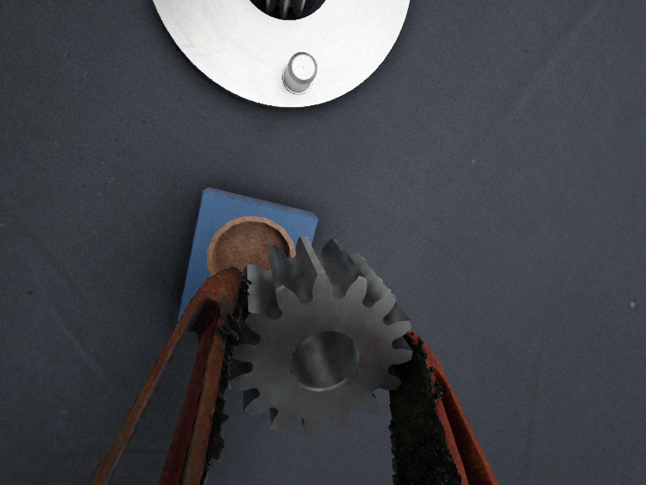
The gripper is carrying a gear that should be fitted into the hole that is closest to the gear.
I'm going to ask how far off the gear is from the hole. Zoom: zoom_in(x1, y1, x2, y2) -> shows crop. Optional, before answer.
zoom_in(200, 70, 540, 410)
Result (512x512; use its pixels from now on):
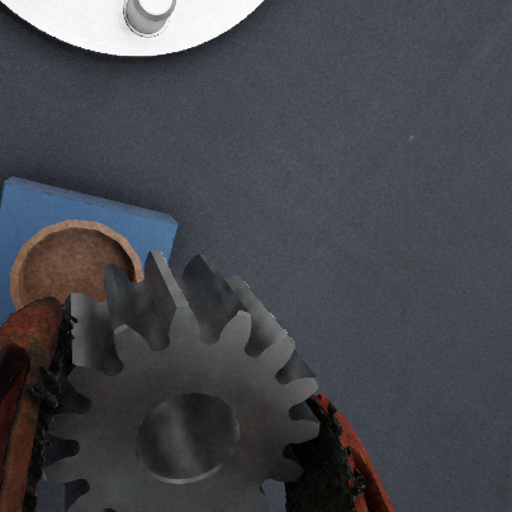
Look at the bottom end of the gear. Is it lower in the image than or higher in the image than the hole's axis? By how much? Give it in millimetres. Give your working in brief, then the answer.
Leading end at (160, 355), hole at (78, 285)
Gap along the axis ≈ 100.8 mm
Pushed straight in, it lands at (125, 245)
Its miss has a component of 38.0 px up in the image
Scale that way ≈ 2.65 px/mm
Offset = 38.0 / 2.65 = 14.3 mm
Final answer: higher, 14.3 mm
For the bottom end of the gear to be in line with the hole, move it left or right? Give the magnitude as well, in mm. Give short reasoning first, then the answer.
Leading end at (160, 355), hole at (78, 285)
Gap along the axis ≈ 100.8 mm
Pushed straight in, it lands at (125, 245)
Its miss has a component of 48.0 px right
Scale that way ≈ 2.76 px/mm
Offset = 48.0 / 2.76 = 17.4 mm
Final answer: left, 17.4 mm
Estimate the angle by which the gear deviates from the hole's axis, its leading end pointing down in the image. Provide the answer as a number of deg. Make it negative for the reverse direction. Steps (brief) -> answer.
Leading end at (160, 355)
20 mm back along its center line: (181, 418)
If it were straight, that would be at (176, 407)
The difference has a component of 11.9 px down in the image
At about 5.85 px/mm, that's 11.9 / 5.85 = 2.0 mm
Its back end leans asin(2.0 / 20) = 6° that way, so its leading end points up in the image
Final answer: -6
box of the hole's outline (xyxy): [18, 227, 136, 339]
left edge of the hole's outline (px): (17, 287)
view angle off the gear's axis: 31 degrees
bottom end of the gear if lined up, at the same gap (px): (70, 432)
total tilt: 6 degrees
